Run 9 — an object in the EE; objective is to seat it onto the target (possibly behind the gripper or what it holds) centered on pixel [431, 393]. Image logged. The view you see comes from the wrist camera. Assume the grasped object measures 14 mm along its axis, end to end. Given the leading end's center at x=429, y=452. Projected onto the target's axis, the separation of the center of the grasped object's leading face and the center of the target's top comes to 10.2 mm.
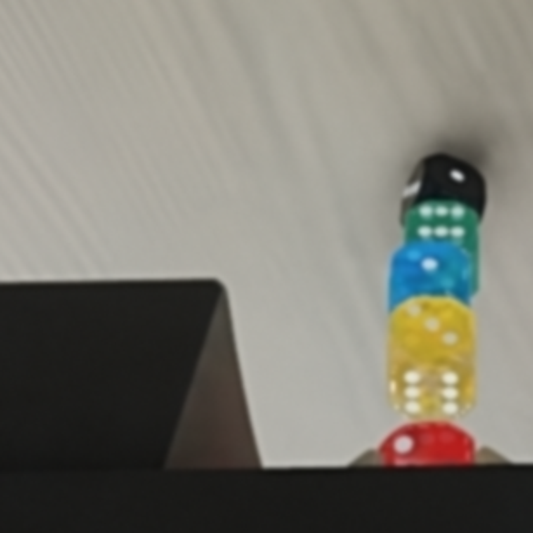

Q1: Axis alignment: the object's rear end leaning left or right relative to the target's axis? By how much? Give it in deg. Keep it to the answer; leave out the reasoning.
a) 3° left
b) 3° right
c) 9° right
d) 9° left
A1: b
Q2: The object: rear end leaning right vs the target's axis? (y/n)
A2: Yes
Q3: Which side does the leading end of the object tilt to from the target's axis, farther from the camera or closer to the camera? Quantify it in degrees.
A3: Closer, 2°
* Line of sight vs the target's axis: 46°
